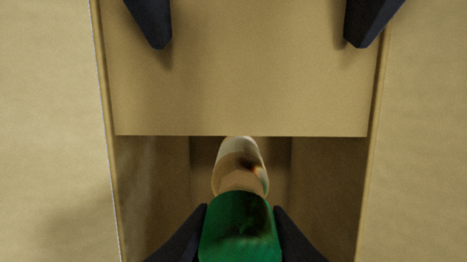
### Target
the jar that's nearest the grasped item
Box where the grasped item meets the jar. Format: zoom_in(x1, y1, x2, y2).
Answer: zoom_in(180, 102, 340, 262)
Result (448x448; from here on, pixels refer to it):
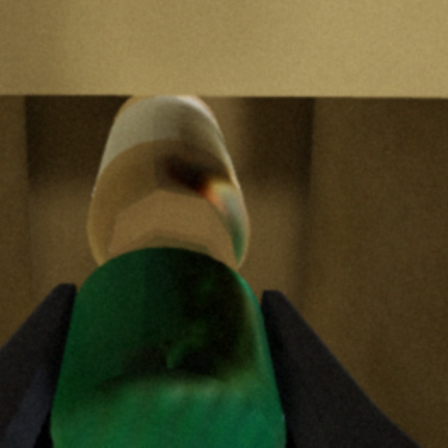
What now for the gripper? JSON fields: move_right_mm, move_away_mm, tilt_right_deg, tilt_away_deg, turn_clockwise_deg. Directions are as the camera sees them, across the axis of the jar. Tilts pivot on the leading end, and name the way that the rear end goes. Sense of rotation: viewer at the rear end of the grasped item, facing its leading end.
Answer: {"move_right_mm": 0.3, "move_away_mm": 1.7, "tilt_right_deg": 0, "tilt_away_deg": -8, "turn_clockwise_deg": 0}
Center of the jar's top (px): (169, 294)
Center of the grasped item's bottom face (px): (166, 325)
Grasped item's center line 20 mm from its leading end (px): (164, 429)
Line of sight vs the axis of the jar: 31°
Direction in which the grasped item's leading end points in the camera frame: [0.04, -0.35, 0.94]
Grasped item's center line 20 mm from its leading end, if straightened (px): (165, 413)
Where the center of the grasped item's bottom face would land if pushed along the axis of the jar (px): (167, 286)
